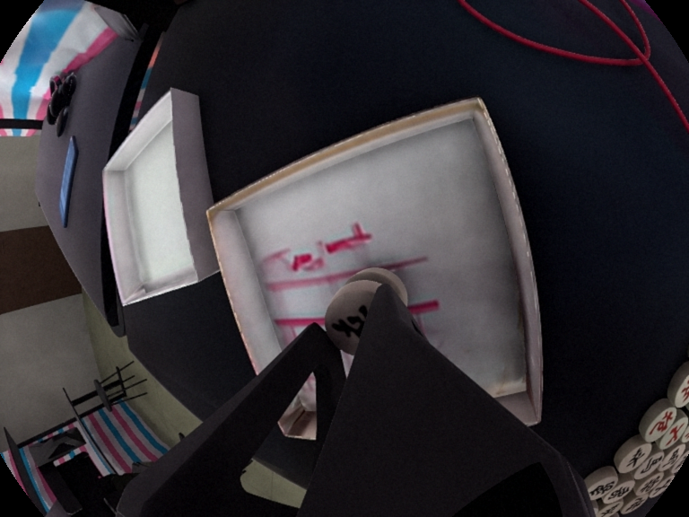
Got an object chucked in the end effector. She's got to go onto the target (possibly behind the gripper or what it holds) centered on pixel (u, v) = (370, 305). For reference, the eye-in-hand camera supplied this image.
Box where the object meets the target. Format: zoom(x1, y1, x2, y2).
zoom(310, 250, 430, 370)
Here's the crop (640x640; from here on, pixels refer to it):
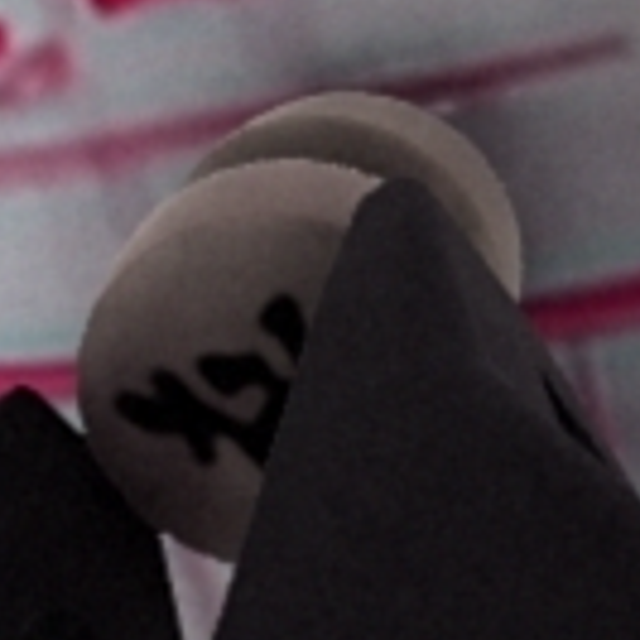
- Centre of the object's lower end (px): (295, 334)
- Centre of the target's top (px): (320, 295)
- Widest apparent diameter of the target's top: 363 px
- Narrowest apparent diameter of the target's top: 331 px
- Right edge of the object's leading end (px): (488, 338)
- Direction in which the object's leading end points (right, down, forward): [0.18, -0.27, 0.95]
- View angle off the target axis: 24°
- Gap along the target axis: 5.6 mm
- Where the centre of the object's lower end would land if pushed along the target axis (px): (318, 309)
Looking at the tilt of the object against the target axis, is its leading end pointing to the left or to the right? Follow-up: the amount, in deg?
Left, 11°
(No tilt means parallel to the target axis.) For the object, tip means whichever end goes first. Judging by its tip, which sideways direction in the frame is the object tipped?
Left
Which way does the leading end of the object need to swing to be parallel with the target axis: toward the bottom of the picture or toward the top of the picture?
Down
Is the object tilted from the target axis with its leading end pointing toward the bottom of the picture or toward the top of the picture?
Up
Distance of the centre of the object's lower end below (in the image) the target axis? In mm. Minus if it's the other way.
1.1
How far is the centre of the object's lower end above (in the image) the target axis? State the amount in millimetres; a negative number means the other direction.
-1.1
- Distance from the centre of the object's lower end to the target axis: 1.1 mm
